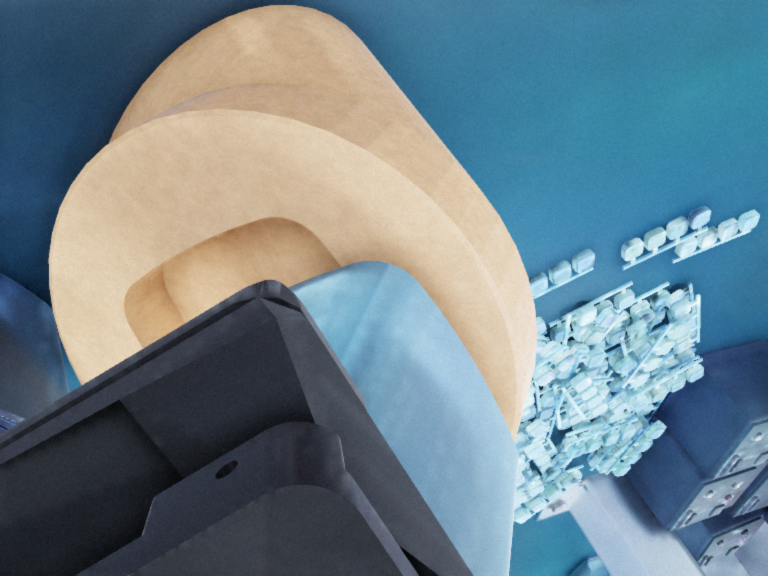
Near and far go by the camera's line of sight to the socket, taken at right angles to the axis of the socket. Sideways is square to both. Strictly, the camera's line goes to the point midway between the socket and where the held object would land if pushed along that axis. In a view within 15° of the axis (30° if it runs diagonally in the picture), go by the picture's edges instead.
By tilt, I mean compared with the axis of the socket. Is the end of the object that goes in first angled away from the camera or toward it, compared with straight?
away
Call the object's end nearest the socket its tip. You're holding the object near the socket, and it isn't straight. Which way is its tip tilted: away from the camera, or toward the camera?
away
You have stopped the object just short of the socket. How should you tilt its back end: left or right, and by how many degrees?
Left, 3°
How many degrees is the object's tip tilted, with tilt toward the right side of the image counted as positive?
-3°
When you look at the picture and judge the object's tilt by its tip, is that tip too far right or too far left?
The tip is too far left.
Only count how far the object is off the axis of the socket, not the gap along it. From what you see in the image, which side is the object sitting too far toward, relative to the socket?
The right
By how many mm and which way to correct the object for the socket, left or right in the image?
26 mm left
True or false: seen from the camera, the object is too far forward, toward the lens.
True
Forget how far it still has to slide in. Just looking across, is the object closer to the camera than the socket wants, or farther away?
closer
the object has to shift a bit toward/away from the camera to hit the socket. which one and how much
away, 16 mm
